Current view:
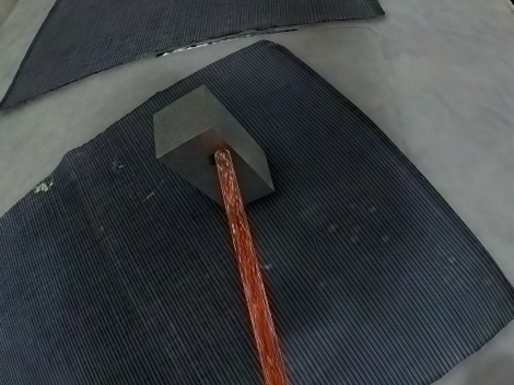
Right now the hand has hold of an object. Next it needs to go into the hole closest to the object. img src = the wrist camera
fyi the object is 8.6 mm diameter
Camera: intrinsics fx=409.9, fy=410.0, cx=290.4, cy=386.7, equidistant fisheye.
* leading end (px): (222, 154)
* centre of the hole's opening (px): (214, 159)
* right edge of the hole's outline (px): (223, 157)
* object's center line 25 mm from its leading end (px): (228, 183)
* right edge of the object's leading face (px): (229, 152)
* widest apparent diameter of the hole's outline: 18 px
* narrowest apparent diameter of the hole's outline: 11 px
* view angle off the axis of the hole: 49 degrees
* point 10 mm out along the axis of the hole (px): (216, 172)
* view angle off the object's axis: 40 degrees
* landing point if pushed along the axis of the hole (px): (221, 151)
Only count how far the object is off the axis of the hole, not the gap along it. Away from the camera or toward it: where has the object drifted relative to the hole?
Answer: Toward it
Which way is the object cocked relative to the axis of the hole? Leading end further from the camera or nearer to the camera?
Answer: further
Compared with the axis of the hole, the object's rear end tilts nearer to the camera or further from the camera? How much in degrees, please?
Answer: 9 degrees nearer
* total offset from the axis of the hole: 7.7 mm
